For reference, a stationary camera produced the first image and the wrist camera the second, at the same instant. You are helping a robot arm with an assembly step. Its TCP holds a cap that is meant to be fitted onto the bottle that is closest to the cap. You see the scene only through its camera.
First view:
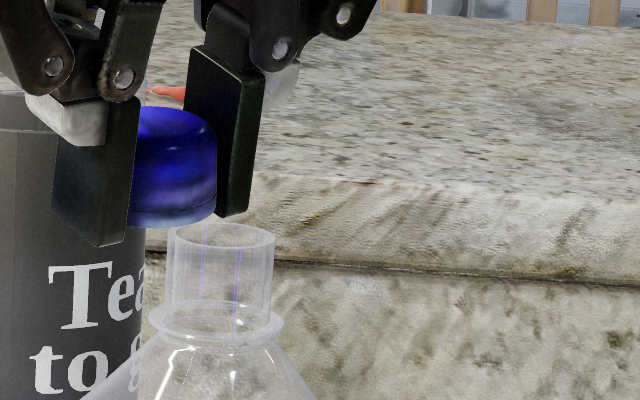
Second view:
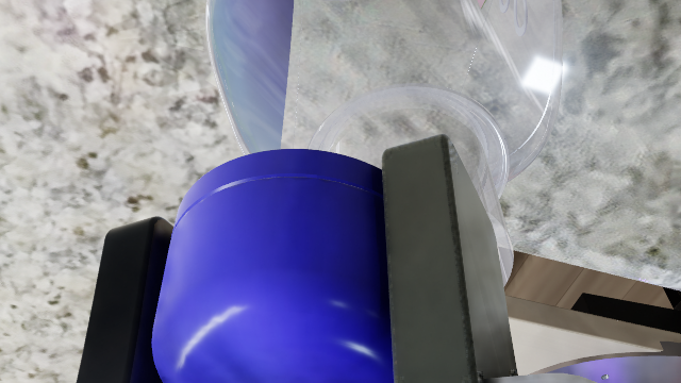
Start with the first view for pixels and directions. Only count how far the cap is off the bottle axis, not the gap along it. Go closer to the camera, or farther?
Closer.
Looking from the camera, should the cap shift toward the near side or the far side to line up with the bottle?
Near side
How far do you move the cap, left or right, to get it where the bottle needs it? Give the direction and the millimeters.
17 mm right
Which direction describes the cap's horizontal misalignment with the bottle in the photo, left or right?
Left
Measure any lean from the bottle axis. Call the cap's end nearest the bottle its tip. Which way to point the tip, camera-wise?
Toward the camera.
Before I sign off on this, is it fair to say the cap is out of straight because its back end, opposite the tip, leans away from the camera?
No
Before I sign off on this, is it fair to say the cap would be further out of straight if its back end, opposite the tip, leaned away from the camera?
No
